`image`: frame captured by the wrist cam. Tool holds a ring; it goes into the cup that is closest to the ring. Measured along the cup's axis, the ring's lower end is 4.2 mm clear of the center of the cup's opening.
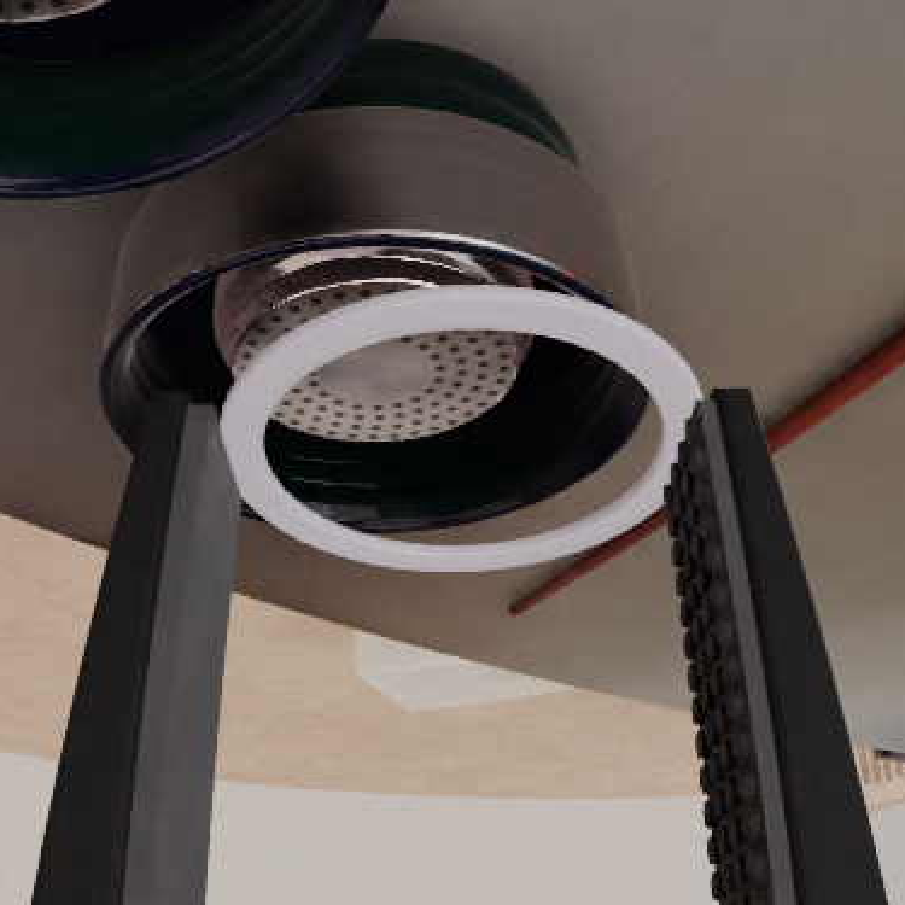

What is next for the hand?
Tilt the ring's rear end 4.8 deg away from the camera, pivoting on its leading end. Move the ring 11 mm left. Then slide it straight in.
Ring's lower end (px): [463, 448]
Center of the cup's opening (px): [375, 420]
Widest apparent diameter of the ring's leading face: 485 px
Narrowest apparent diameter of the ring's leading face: 277 px
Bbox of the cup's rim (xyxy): [114, 252, 638, 530]
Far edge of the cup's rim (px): [388, 530]
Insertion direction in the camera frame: [-0.06, -0.81, 0.58]
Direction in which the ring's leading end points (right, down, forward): [-0.03, -0.76, 0.65]
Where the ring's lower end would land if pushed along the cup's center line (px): [461, 418]
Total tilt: 5.0 deg
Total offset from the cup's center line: 11 mm
